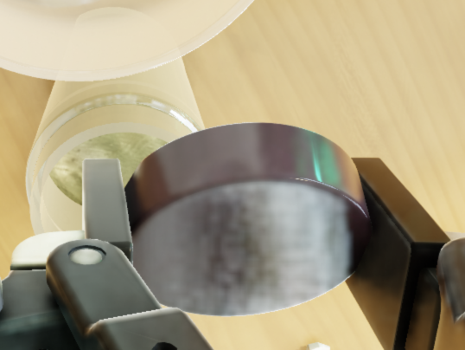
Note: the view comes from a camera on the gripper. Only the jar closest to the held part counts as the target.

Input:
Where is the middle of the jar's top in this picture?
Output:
(123, 209)
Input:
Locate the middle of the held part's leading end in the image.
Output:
(235, 201)
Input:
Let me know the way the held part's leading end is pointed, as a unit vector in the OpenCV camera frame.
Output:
[0.02, -0.79, 0.62]
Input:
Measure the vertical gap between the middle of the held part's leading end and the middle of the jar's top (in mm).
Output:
12.1
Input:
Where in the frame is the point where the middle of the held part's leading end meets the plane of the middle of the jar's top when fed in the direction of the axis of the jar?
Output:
(225, 174)
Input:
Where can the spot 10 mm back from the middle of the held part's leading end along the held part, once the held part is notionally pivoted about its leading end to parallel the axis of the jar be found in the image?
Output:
(244, 227)
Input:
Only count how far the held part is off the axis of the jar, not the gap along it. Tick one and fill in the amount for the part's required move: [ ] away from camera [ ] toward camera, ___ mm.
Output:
Away from camera, 3.2 mm
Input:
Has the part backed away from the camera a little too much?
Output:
No
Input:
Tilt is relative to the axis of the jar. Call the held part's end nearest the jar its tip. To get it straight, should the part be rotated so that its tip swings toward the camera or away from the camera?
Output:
Away from the camera
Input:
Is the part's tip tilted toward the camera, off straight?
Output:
Yes.
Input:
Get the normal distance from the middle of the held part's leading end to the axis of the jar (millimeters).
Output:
21.6
